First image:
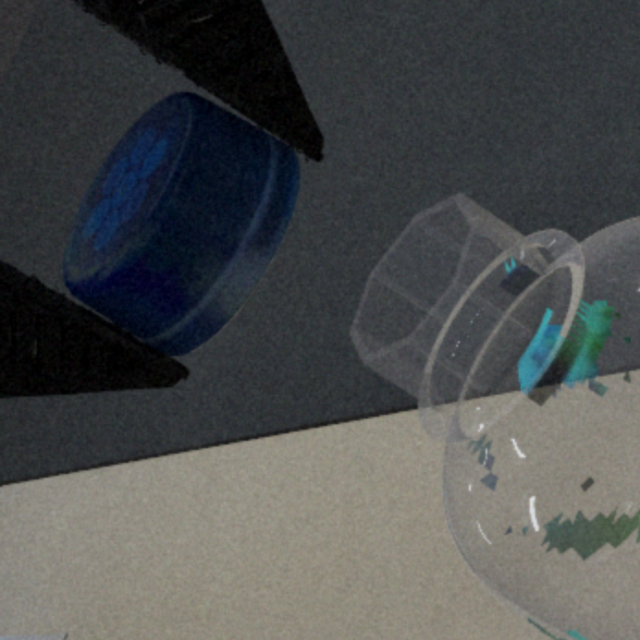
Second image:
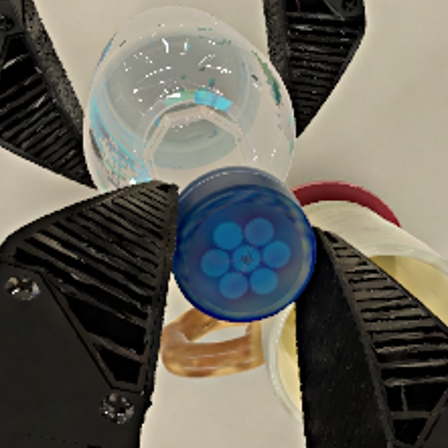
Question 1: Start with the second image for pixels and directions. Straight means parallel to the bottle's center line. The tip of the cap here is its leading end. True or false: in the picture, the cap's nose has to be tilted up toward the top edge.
False
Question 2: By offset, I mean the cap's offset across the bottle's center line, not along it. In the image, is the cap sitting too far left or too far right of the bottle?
Right
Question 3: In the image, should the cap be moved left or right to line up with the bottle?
Left
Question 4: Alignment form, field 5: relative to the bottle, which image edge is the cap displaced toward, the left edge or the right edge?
Right edge
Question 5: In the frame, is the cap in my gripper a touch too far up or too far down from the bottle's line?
down
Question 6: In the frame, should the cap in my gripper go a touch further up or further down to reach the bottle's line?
up
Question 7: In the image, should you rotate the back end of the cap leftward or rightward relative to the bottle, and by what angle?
Leftward, 2°
